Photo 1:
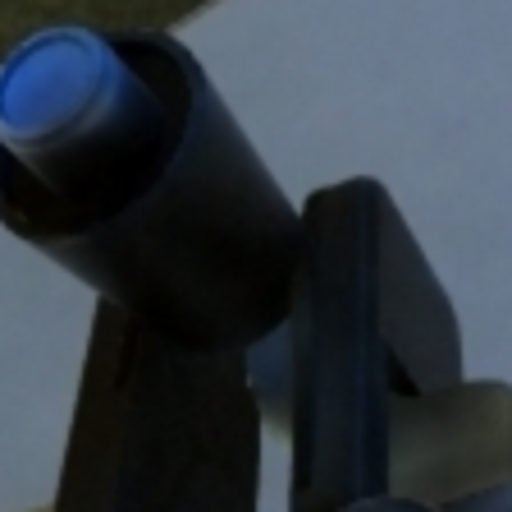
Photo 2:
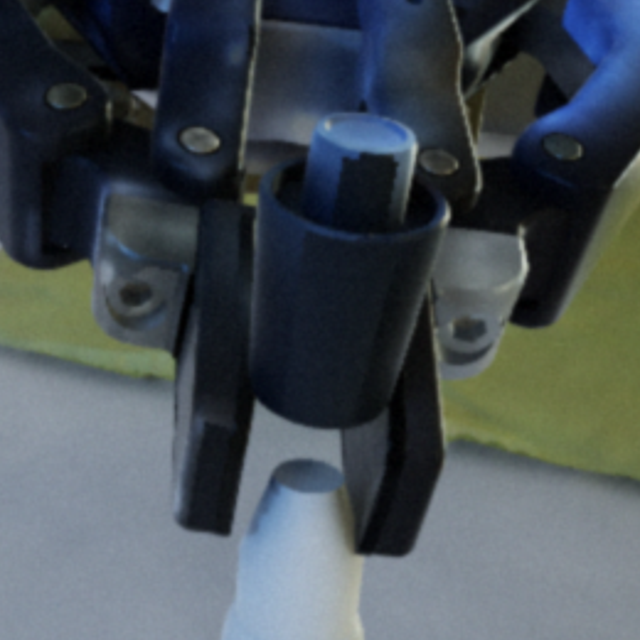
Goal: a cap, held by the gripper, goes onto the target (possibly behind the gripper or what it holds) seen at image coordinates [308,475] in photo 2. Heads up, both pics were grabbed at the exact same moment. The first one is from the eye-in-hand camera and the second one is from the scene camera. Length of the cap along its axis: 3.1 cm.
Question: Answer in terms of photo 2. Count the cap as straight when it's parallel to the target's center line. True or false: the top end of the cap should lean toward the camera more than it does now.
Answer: False
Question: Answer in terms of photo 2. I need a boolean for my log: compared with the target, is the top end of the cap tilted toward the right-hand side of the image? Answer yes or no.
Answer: yes
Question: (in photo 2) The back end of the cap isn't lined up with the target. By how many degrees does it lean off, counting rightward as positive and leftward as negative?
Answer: +4°
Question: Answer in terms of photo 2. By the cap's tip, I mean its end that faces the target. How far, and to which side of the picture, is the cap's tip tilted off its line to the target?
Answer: 4° to the left
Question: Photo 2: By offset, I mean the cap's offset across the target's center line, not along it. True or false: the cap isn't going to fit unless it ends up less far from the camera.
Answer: False
